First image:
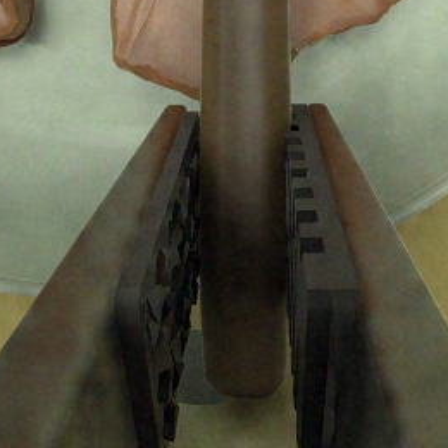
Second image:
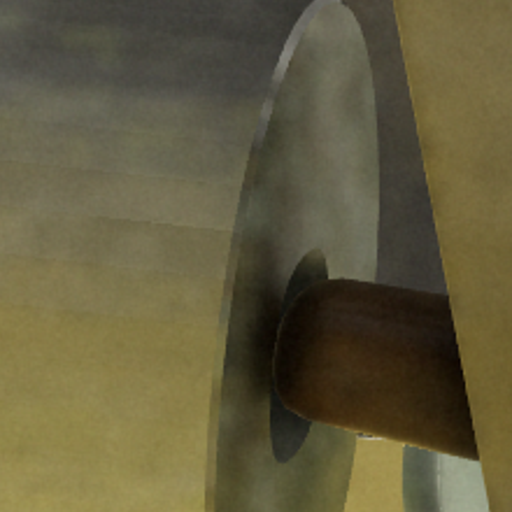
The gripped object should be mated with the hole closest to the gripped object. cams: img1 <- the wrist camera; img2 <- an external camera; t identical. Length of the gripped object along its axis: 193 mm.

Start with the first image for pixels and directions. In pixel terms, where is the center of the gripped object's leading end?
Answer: (245, 384)
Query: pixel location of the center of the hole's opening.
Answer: (196, 363)
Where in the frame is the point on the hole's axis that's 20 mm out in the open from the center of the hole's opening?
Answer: (195, 254)
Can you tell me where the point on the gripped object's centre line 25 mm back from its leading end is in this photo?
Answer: (245, 231)
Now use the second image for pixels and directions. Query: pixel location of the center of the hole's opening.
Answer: (299, 355)
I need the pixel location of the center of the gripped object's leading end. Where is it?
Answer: (281, 341)
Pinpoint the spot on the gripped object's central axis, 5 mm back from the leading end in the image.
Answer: (349, 354)
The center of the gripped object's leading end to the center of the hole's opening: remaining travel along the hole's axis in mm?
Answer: 0.5 mm
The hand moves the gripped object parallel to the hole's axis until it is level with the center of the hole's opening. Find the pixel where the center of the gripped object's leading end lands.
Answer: (274, 340)
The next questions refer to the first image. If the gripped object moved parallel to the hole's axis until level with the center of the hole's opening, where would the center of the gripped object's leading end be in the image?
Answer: (245, 387)
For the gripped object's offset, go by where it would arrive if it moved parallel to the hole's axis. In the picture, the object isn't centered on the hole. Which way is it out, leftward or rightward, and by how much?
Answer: Rightward, 7.9 mm
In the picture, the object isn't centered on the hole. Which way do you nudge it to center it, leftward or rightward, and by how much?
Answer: Leftward, 7.9 mm
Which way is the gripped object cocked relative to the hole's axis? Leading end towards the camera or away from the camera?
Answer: Towards
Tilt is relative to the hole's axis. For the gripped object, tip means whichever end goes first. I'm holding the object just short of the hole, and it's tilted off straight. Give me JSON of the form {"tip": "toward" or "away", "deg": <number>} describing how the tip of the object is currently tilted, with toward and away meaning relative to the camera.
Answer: {"tip": "toward", "deg": 5}
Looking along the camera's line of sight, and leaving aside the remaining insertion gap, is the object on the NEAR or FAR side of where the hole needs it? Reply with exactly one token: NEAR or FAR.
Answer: NEAR
